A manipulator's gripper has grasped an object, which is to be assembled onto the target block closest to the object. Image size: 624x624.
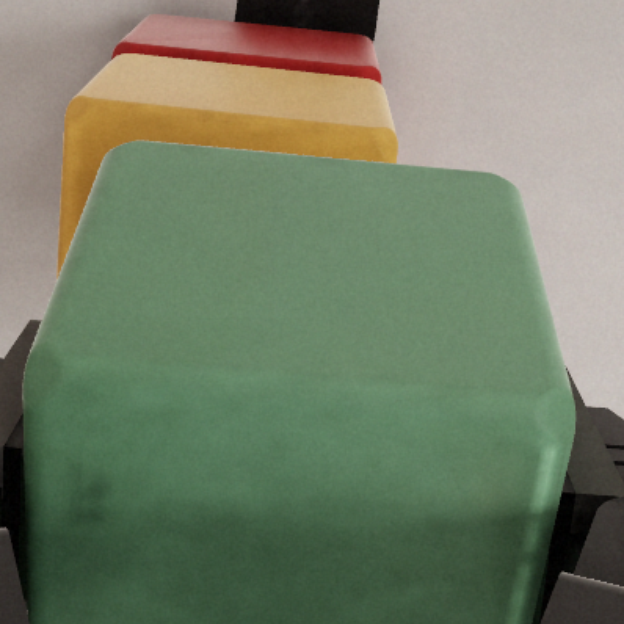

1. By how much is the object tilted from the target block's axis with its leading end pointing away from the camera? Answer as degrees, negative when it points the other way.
-12

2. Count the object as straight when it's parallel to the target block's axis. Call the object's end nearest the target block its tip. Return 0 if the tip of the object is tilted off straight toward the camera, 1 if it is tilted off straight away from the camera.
0

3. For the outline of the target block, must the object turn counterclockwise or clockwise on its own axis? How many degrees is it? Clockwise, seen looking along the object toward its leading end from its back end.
1° clockwise

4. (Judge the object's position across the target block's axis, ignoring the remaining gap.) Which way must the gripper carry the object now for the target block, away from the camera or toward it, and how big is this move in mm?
Away from the camera, 5.2 mm.

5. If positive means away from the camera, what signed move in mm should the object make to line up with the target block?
+5.2 mm

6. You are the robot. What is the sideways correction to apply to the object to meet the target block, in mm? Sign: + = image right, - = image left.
-11.5 mm

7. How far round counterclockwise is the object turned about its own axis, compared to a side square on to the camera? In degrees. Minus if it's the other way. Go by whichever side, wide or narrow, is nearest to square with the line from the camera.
-2

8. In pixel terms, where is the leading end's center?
[299, 325]

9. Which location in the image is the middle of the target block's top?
[219, 276]

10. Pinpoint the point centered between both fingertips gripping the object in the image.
[292, 433]

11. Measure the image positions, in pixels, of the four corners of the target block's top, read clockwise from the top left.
[64, 100], [399, 135], [361, 439], [49, 410]

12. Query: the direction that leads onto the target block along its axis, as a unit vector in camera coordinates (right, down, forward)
[-0.02, -0.29, 0.96]

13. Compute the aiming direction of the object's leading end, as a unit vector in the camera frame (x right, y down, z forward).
[0.00, -0.49, 0.87]

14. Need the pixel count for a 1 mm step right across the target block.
6.9

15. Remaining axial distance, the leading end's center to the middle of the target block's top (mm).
30.4 mm

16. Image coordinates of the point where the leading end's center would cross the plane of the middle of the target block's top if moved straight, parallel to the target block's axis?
[302, 254]

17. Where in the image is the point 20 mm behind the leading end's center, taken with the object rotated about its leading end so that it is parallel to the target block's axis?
[296, 388]

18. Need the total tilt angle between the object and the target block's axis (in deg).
12

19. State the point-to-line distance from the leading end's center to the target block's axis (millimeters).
12.6
